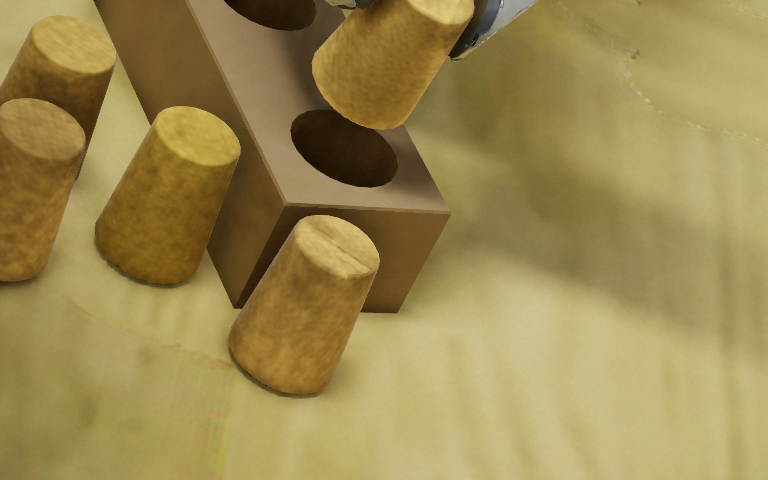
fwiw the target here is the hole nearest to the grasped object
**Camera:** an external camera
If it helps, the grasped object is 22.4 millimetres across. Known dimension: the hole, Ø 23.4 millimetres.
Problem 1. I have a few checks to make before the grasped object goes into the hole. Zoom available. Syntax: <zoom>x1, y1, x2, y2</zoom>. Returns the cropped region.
<zoom>190, 0, 470, 280</zoom>
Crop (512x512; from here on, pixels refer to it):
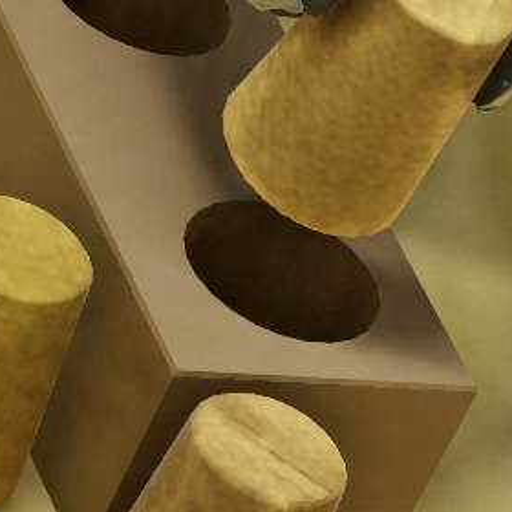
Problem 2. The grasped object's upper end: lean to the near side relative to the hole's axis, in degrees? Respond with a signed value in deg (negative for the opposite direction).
+5.6
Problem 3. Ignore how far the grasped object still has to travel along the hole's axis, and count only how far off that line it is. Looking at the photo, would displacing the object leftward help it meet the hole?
No
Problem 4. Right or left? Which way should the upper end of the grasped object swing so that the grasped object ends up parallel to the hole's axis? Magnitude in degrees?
8.5° left
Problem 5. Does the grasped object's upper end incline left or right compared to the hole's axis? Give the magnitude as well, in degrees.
8.5° right
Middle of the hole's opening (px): (282, 270)
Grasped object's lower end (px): (310, 159)
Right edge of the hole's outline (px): (377, 319)
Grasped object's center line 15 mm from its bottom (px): (378, 71)
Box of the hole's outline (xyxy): [183, 200, 380, 343]
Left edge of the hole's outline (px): (187, 222)
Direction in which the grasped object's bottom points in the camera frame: [-0.49, 0.59, 0.64]
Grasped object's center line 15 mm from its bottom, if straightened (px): (363, 54)
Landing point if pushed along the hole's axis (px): (259, 260)
